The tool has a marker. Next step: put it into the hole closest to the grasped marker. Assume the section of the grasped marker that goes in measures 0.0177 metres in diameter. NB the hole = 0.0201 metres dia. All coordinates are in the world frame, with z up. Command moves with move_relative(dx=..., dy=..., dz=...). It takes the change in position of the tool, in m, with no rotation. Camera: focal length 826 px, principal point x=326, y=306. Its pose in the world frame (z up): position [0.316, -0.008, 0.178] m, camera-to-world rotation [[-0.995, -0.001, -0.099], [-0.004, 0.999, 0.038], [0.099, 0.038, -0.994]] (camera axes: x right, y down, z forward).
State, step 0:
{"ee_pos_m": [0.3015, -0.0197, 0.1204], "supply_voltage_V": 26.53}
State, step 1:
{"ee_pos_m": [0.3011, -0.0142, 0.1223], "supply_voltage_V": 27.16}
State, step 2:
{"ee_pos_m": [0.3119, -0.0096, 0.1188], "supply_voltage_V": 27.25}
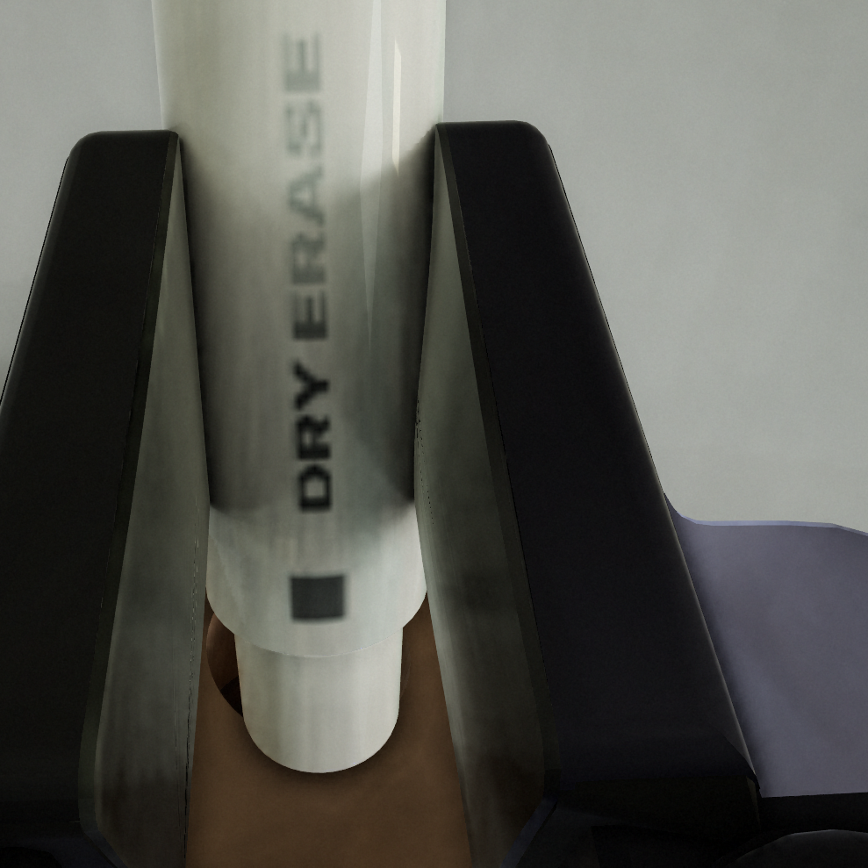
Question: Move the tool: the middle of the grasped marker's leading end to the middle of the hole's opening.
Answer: move_relative(dx=0.0002, dy=-0.0011, dz=-0.0107)
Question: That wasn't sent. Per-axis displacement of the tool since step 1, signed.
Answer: [0.0108, 0.0046, -0.0035]
